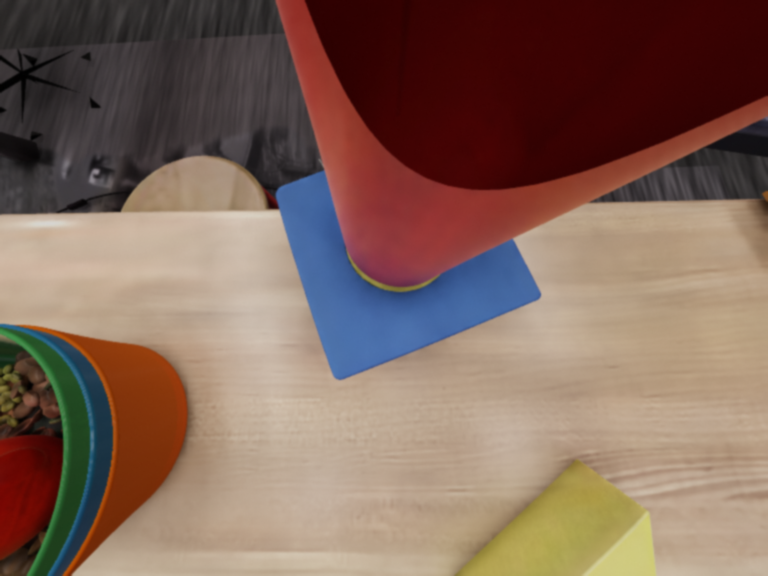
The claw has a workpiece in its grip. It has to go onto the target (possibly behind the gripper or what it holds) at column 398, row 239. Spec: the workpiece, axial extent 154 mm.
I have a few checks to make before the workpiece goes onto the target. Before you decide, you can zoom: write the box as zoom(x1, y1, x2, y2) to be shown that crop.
zoom(170, 0, 590, 420)
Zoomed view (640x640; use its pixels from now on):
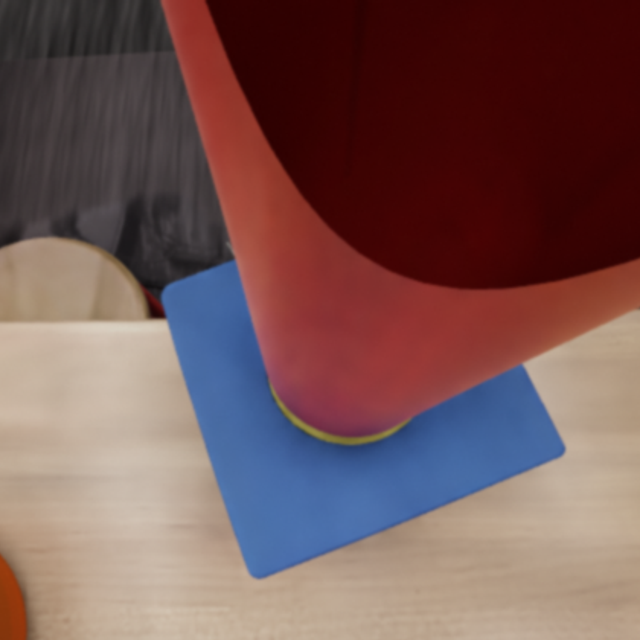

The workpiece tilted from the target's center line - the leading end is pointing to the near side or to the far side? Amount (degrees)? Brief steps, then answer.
Leading end at (349, 354)
50 mm back along its center line: (445, 108)
If it were straight, that would be at (378, 76)
The difference has a component of 22.5 px to the near side
At about 10.17 px/mm, that's 22.5 / 10.17 = 2.2 mm
Its tail end leans asin(2.2 / 50) = 3° that way, so its leading end points to the far side
Answer: Far side, 3 degrees

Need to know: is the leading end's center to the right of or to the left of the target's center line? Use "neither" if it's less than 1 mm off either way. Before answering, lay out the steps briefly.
Leading end at (349, 354), target at (347, 365)
Gap along the axis ≈ 5.5 mm
Pushed straight on, it lands at (348, 364)
Its miss has a component of 0.8 px right
Scale that way ≈ 4.27 px/mm
Offset = 0.8 / 4.27 = 0.2 mm
Answer: neither

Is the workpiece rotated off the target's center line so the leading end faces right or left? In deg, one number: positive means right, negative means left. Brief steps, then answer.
Leading end at (349, 354)
50 mm back along its center line: (445, 108)
If it were straight, that would be at (378, 76)
The difference has a component of 70.2 px right
At about 12.99 px/mm, that's 70.2 / 12.99 = 5.4 mm
Its tail end leans asin(5.4 / 50) = 6° that way, so its leading end points left
Answer: -6
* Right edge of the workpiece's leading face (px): (432, 365)
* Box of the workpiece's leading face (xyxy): [264, 276, 432, 438]
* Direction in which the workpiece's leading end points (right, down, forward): [-0.08, 0.14, 0.99]
